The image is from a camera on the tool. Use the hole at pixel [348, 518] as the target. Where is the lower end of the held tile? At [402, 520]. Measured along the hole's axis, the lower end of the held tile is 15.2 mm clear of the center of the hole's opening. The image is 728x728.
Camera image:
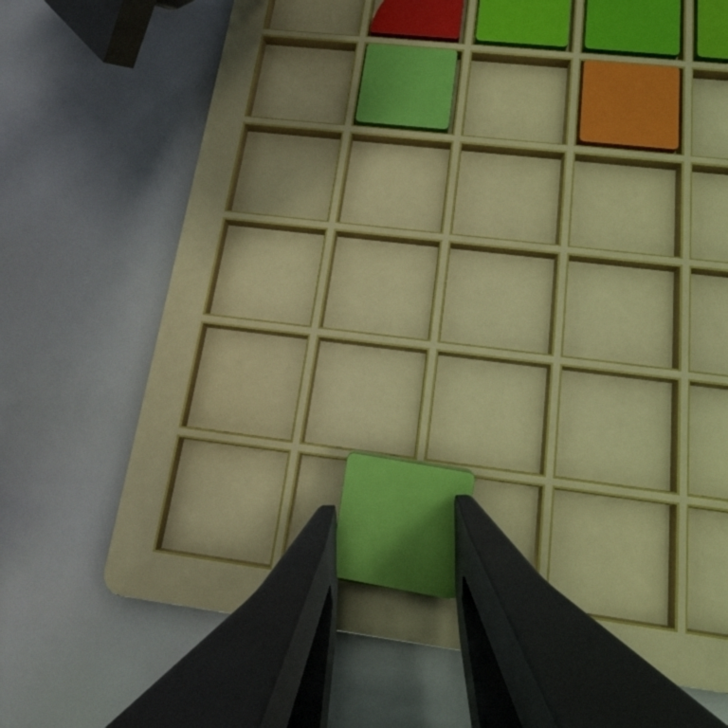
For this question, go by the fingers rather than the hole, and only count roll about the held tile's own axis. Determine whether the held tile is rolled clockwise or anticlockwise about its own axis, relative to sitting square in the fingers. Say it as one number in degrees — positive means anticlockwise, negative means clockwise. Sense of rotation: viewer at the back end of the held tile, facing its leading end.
-9.3
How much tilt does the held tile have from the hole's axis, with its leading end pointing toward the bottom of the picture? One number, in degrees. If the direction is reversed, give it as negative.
-14.8
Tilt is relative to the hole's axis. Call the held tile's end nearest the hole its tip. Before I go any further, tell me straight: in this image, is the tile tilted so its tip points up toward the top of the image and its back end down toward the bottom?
Yes
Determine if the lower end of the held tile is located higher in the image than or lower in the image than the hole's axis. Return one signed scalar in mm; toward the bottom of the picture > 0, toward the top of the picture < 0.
0.0
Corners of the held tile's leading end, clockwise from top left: [350, 448], [474, 469], [455, 592], [332, 569]
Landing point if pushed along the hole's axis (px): [401, 518]
